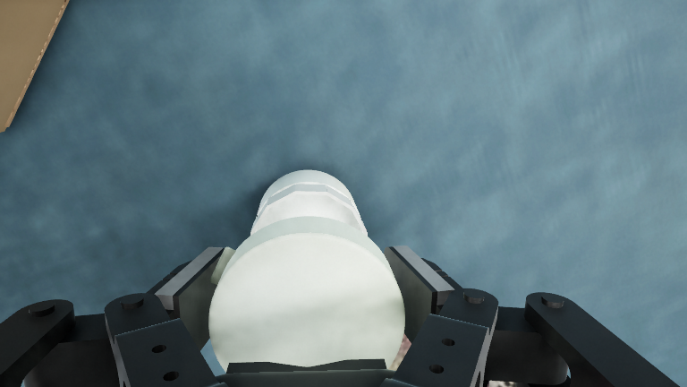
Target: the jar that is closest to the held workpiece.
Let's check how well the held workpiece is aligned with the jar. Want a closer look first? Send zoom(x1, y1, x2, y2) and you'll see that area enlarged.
zoom(190, 77, 500, 387)
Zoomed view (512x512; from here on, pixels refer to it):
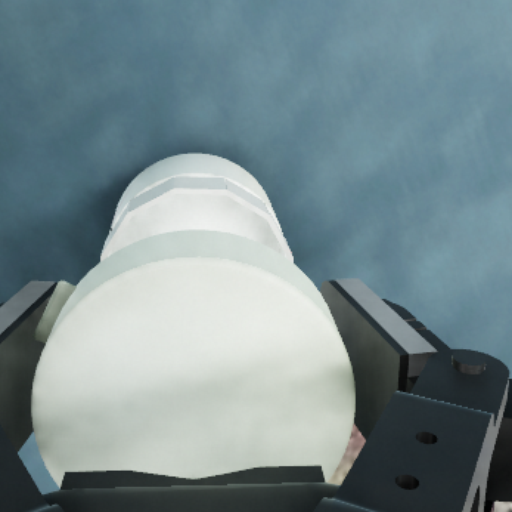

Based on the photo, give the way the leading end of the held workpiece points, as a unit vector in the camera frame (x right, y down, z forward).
[-0.07, -0.25, 0.96]

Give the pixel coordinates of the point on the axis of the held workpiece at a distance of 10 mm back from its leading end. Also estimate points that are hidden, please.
(196, 394)

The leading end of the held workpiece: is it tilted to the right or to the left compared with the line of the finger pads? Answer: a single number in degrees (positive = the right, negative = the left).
0

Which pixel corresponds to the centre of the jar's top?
(197, 282)

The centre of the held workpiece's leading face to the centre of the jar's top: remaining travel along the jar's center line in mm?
58.3 mm

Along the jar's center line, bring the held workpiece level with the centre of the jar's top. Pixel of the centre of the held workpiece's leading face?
(191, 258)

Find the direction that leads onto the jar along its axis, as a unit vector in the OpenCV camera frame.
[-0.10, -0.26, 0.96]

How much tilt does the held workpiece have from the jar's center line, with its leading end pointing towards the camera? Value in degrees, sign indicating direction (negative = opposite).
0

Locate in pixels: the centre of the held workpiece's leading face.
(196, 366)

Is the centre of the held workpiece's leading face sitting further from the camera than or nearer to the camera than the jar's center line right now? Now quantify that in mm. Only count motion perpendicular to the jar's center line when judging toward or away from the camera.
6.7 mm nearer

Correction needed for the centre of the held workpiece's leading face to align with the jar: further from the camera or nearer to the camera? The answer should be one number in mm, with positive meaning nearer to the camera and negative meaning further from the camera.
-6.7

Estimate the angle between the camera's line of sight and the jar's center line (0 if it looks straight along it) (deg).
22

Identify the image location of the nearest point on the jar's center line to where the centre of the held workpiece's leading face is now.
(204, 398)
